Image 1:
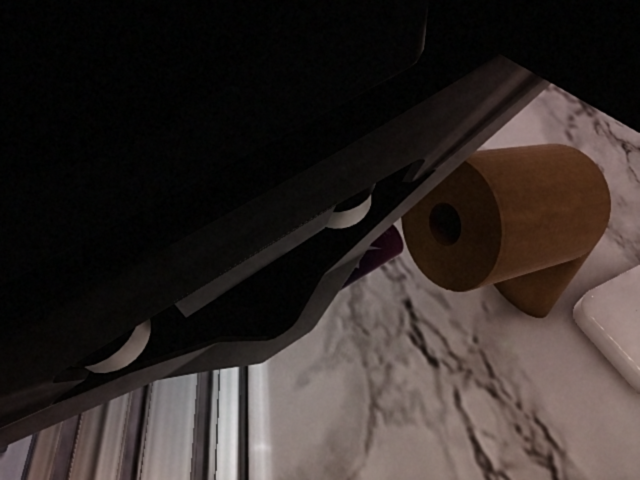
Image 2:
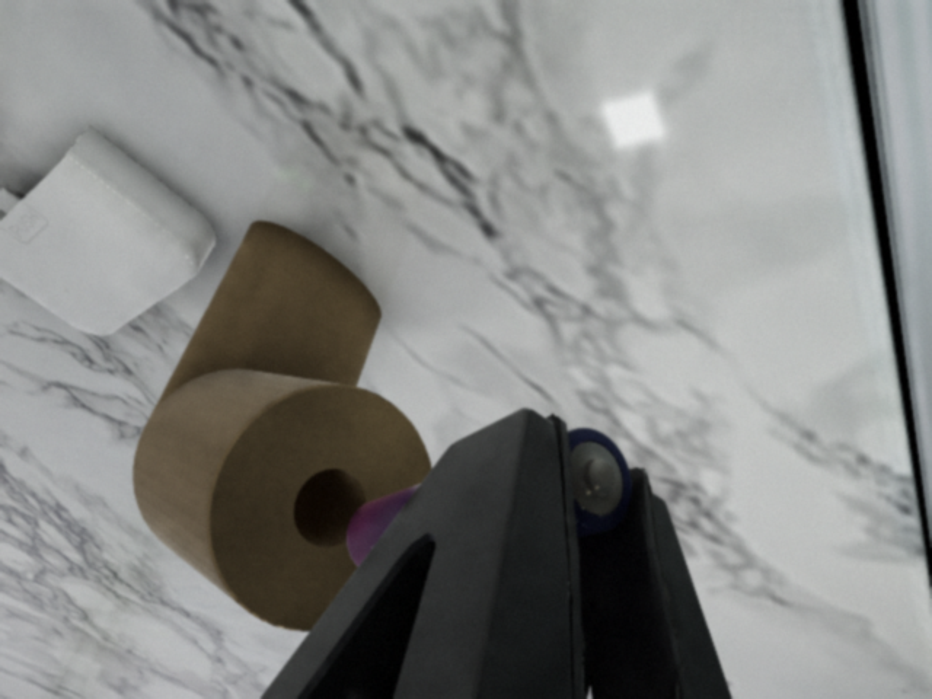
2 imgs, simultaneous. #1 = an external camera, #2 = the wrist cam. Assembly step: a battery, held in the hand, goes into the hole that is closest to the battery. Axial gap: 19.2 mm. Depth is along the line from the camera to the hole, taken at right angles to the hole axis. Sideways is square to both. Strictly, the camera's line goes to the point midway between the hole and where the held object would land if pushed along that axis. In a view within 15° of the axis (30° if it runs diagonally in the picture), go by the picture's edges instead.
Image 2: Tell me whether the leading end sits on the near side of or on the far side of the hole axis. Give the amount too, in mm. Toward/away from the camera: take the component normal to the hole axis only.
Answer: 2 mm to the near side
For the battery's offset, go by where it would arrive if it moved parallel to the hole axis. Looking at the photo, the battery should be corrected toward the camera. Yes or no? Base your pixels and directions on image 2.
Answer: No
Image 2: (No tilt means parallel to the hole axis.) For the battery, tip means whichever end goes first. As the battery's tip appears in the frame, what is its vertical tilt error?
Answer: Tip tilted down
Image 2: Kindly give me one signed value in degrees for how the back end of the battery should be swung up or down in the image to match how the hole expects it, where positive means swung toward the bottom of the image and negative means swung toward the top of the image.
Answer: +19°
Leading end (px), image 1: (392, 235)
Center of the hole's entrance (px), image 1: (444, 224)
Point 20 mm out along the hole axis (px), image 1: (384, 236)
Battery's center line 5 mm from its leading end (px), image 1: (376, 244)
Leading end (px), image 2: (378, 539)
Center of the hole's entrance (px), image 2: (330, 508)
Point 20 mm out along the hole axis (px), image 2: (393, 535)
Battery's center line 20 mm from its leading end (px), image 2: (461, 515)
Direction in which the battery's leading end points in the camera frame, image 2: [-0.56, 0.30, 0.77]
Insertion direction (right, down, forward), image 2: [-0.55, -0.03, 0.83]
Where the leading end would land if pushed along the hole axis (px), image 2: (318, 512)
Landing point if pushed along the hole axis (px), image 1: (449, 223)
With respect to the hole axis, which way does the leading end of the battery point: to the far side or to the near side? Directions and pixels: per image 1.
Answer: Near side
